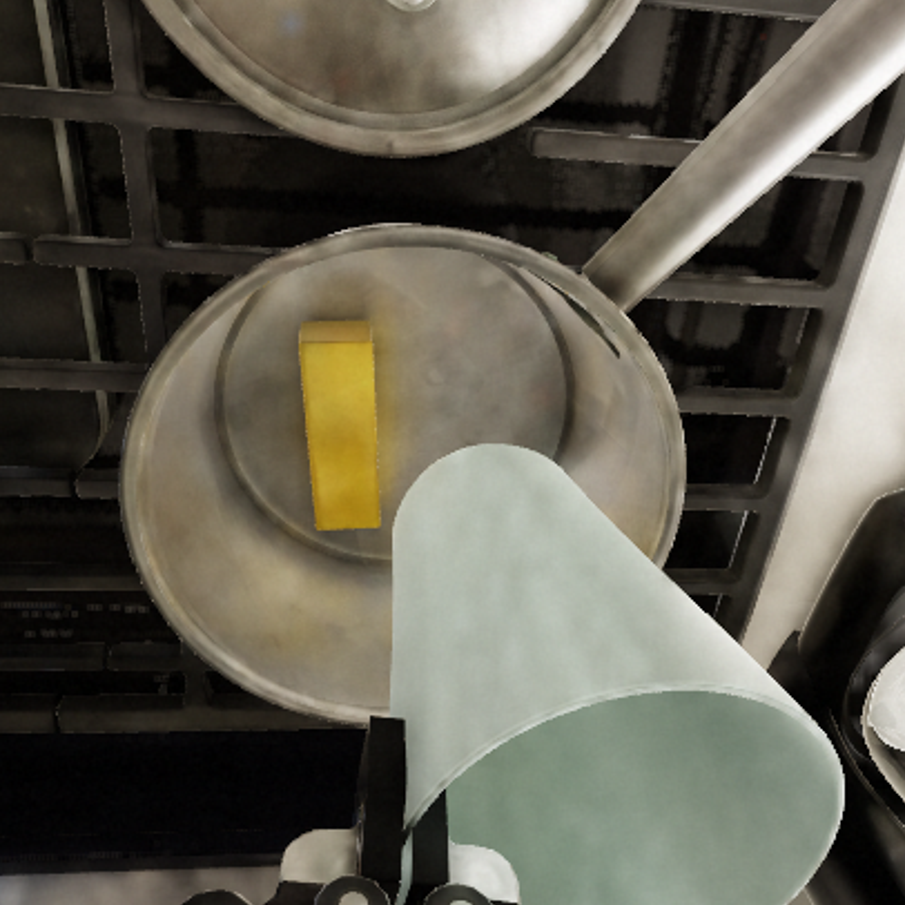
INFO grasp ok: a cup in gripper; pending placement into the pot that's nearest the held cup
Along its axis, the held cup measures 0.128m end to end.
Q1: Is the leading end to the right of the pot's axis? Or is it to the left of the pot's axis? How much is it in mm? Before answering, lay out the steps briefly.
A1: Leading end at [485, 526], pot at [412, 522]
Gap along the axis ≈ 34.5 mm
Pushed straight in, it lands at [472, 475]
Its miss has a component of 67.2 px to the right
Scale that way ≈ 2.91 px/mm
Offset = 67.2 / 2.91 = 23.1 mm
Final answer: Right, 23.1 mm
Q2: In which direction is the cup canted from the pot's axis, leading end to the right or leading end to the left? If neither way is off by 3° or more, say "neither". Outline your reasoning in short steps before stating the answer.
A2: Leading end at [485, 526]
50 mm back along its center line: [523, 622]
If it were straight, that would be at [511, 623]
The difference has a component of 12.7 px to the right
At about 3.85 px/mm, that's 12.7 / 3.85 = 3.3 mm
Its back end leans asin(3.3 / 50) = 4° that way, so its leading end points to the left
Final answer: Left
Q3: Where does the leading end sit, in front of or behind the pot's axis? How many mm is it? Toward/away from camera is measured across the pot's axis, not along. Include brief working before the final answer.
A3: Leading end at [485, 526], pot at [412, 522]
Gap along the axis ≈ 34.5 mm
Pushed straight in, it lands at [472, 475]
Its miss has a component of 35.3 px toward the viewer
Scale that way ≈ 2.56 px/mm
Offset = 35.3 / 2.56 = 13.8 mm
Final answer: In front, 13.8 mm
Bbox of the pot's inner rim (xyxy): [137, 248, 670, 717]
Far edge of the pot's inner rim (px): [454, 712]
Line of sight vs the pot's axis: 30°
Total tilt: 4°
